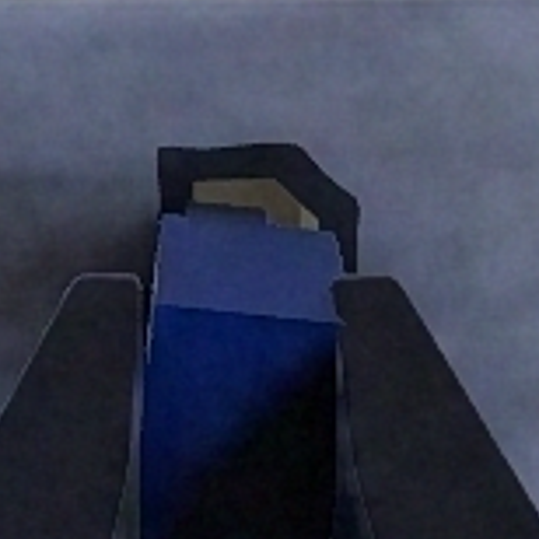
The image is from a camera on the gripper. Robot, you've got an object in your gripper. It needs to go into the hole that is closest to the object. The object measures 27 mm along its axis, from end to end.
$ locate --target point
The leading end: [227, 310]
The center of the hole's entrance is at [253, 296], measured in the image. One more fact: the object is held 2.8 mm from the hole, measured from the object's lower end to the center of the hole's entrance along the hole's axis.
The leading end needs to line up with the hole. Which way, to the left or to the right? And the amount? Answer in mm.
right, 2.2 mm
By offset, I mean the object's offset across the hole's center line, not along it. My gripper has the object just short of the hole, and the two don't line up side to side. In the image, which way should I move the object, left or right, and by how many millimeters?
Right, 2.2 mm
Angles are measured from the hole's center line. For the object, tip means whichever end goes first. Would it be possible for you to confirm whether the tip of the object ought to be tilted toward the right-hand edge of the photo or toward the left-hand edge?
It ought to be tilted toward the left-hand edge.
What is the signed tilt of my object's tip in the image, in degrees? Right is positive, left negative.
5°
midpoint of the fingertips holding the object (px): [215, 323]
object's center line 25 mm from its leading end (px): [235, 467]
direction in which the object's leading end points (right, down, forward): [0.01, -0.16, 0.99]
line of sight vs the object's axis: 22°
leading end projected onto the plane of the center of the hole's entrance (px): [224, 297]
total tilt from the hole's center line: 5°
